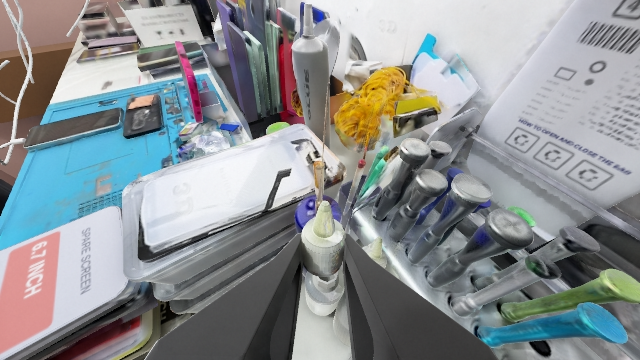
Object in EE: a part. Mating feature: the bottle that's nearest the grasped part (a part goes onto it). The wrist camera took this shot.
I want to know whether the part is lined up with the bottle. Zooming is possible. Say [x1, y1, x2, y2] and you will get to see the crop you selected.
[220, 170, 400, 350]
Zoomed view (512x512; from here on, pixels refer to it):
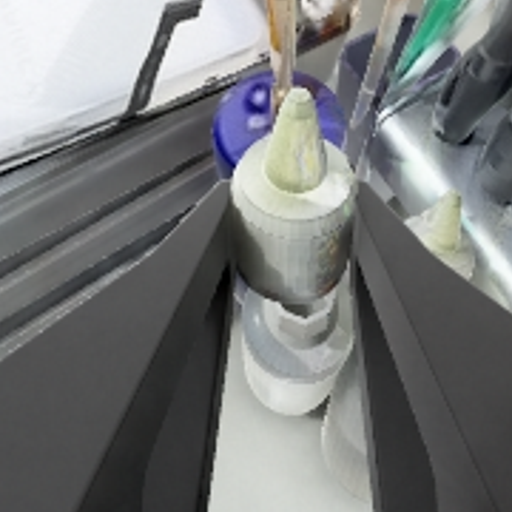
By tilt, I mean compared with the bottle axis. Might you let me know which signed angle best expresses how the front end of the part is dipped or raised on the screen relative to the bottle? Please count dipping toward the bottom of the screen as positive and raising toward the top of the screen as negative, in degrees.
+19°
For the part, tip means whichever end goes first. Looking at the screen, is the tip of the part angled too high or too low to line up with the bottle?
Too low
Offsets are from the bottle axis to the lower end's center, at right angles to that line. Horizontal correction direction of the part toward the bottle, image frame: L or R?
R
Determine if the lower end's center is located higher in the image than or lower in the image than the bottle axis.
lower
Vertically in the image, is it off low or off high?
Low
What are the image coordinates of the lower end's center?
x=290, y=251
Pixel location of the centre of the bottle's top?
x=302, y=288
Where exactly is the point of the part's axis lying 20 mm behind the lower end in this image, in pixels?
x=292, y=178
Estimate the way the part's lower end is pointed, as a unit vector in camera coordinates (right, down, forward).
[-0.01, 0.85, 0.53]
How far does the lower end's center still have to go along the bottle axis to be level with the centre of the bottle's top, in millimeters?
Unclear from this far: probably 40 to 59 mm. A closer look would settle it.
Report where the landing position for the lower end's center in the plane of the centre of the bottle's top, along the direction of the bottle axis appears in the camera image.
x=288, y=316
